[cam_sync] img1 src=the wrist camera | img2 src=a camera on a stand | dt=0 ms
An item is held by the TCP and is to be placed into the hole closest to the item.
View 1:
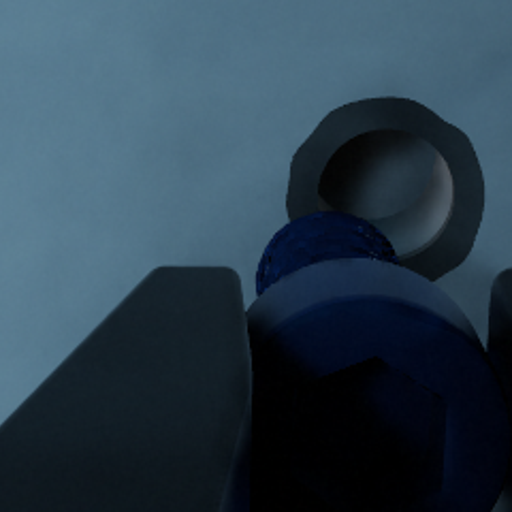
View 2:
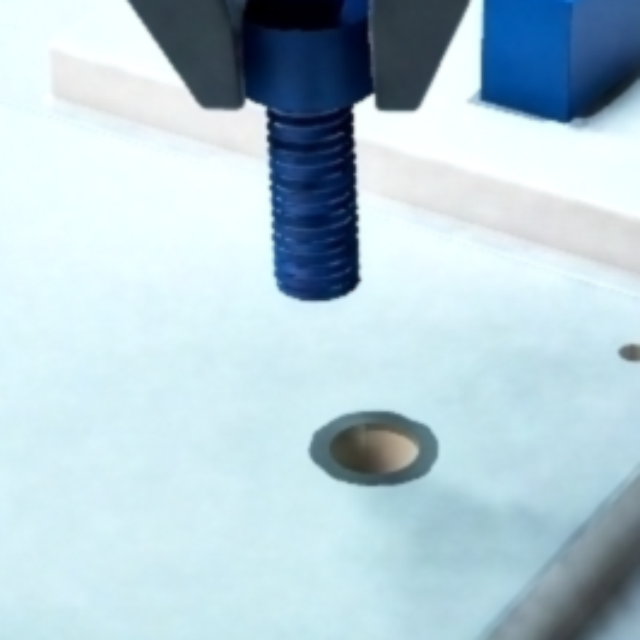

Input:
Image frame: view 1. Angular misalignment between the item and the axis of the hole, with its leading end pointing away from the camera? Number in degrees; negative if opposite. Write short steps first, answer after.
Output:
Leading end at [328, 280]
20 mm back along its center line: [356, 377]
If it were straight, that would be at [363, 409]
The difference has a component of 32.1 px closer to the camera
At about 20.07 px/mm, that's 32.1 / 20.07 = 1.6 mm
Its back end leans asin(1.6 / 20) = 5° that way, so its leading end points farther from the camera
=> +5

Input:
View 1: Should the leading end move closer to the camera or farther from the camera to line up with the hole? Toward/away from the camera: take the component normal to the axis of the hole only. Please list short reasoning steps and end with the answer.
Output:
View 1: leading end at [328, 280], hole at [386, 195]
View 2: leading end at [317, 282], hole at [374, 448]
Let g be the gap along the axis, d the offset away from view 1's camera, and s the offset to the right in view 1
s ≈ -4.9 mm
In view 1 it looks 3.3 mm out along the axis: 0.29 g + 0.96 d + 0.05 s = 3.3
In view 2 it looks 15.7 mm out along the axis: 0.82 g - 0.55 d + 0.16 s = 15.7
Solving: g = 18.8 mm, d = -2.0 mm
=> farther
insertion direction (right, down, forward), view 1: [0.01, -0.14, 0.99]
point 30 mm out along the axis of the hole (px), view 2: [371, 180]
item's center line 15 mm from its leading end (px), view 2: [311, 137]
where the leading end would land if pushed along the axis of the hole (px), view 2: [320, 445]
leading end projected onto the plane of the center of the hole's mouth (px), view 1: [303, 191]

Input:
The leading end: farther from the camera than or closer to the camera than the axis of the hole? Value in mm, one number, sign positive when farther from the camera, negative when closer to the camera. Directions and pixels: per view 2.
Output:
+0.6

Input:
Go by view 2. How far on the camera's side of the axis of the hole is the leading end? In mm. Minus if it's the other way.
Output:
-0.6
